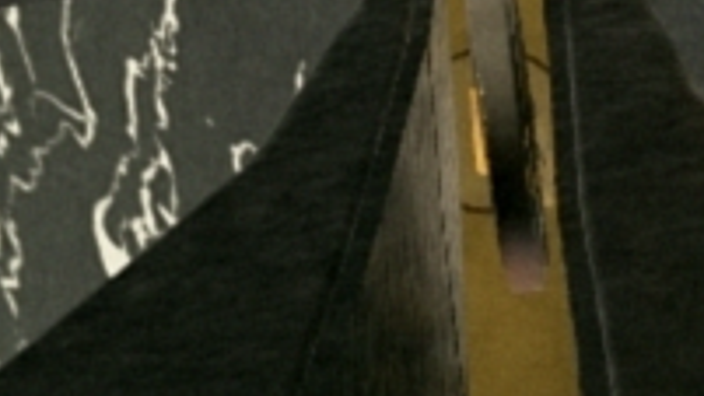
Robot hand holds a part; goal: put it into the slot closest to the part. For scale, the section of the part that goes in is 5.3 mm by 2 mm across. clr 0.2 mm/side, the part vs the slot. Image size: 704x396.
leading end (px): (538, 179)
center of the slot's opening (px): (490, 129)
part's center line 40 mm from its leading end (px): (498, 92)
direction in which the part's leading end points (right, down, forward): [0.01, 0.20, 0.98]

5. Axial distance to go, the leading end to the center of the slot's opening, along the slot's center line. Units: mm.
Unclear from nearly end-on: roughly 0 to 14 mm. A side view would settle it.
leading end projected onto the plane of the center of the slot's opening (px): (547, 212)
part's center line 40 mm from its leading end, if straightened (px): (488, 12)

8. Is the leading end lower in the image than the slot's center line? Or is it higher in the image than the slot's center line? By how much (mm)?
lower, 5.8 mm

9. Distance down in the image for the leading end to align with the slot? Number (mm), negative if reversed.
-5.8

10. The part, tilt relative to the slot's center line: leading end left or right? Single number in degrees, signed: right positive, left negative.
-0.8

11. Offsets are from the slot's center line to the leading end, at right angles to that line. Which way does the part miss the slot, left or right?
right

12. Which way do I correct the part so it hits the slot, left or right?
left

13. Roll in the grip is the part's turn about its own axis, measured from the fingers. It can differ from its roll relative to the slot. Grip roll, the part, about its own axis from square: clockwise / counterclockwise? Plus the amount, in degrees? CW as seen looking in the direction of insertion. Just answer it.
counterclockwise, 4.8 deg

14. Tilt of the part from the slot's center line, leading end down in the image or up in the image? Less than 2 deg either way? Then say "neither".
up

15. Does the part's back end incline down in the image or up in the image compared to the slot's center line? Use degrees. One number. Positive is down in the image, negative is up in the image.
5.9
